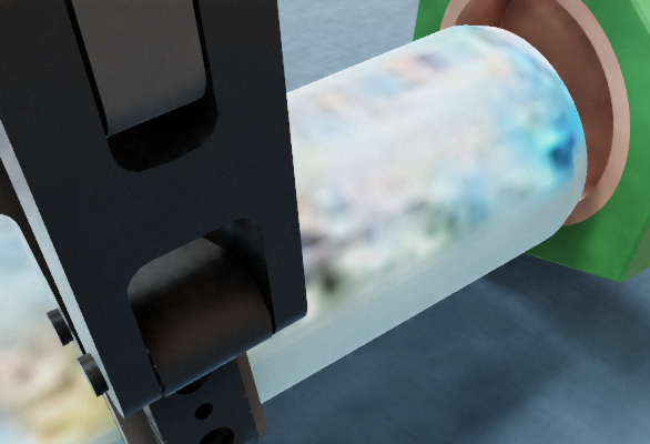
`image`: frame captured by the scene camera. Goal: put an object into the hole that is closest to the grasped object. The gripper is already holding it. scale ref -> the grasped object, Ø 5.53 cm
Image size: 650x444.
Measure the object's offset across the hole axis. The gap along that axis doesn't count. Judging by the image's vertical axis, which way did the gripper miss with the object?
Down
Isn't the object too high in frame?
No
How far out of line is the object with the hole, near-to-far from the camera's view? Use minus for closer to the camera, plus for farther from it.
+2.0 mm
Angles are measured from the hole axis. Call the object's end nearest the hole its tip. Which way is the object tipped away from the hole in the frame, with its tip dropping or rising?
rising
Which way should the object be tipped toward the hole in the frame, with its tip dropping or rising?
dropping
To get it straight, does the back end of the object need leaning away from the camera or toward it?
Toward the camera
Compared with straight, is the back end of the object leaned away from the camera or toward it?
Away from the camera
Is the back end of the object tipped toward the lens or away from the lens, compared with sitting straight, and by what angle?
Away from the lens, 3°
